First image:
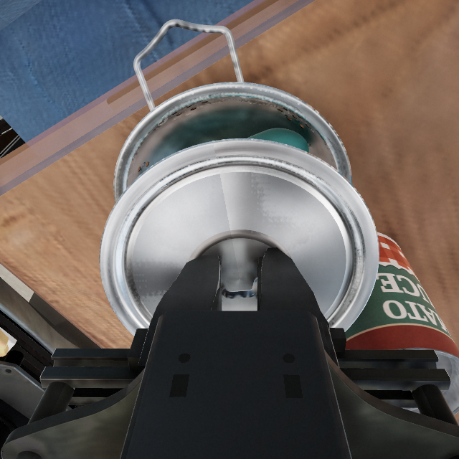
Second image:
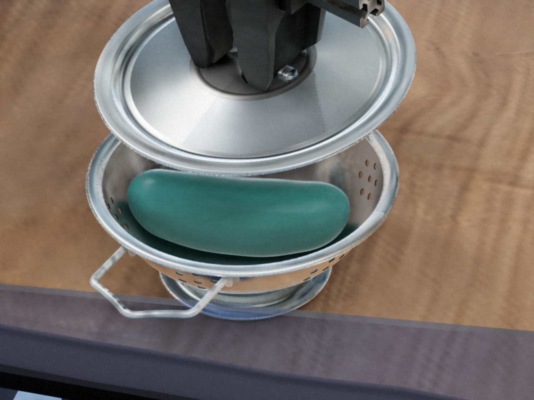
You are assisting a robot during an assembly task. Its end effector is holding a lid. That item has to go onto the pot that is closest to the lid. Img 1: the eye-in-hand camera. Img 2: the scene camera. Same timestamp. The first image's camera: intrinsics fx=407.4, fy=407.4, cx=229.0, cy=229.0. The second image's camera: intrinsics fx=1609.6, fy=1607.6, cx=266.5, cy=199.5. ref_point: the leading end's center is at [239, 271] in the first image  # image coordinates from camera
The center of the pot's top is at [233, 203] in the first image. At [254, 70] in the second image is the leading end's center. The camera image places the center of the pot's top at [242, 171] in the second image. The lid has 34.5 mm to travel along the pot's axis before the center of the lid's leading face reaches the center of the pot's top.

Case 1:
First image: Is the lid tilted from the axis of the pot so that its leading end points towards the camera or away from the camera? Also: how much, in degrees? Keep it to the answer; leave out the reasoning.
away, 8°
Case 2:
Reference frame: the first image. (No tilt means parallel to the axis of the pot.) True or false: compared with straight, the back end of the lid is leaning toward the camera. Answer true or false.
true
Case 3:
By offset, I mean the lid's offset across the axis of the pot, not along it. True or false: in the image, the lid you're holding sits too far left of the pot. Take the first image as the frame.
False
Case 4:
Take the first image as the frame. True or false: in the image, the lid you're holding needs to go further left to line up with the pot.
True
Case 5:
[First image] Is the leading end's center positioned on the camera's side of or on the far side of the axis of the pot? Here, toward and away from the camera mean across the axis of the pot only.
far side
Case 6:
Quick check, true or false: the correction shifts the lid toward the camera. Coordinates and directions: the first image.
True
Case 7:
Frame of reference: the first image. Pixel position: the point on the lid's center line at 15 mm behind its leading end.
[241, 296]
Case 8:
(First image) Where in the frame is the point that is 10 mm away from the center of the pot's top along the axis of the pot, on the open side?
[234, 216]
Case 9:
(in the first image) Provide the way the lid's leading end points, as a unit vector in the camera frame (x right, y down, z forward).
[-0.02, -0.47, 0.88]
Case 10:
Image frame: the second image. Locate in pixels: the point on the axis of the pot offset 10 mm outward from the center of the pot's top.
[241, 146]
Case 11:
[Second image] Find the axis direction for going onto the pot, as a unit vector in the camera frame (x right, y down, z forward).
[0.01, 0.79, 0.61]
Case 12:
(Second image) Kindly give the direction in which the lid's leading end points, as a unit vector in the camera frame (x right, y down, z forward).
[0.11, 0.72, 0.68]
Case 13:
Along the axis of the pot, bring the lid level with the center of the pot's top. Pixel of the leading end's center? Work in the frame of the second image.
[256, 159]
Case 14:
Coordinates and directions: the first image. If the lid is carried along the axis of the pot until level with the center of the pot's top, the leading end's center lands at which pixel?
[236, 218]
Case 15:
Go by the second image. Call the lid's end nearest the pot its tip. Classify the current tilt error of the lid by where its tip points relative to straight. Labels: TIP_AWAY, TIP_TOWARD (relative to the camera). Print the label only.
TIP_AWAY
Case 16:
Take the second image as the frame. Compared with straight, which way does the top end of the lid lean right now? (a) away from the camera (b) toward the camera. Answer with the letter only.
b
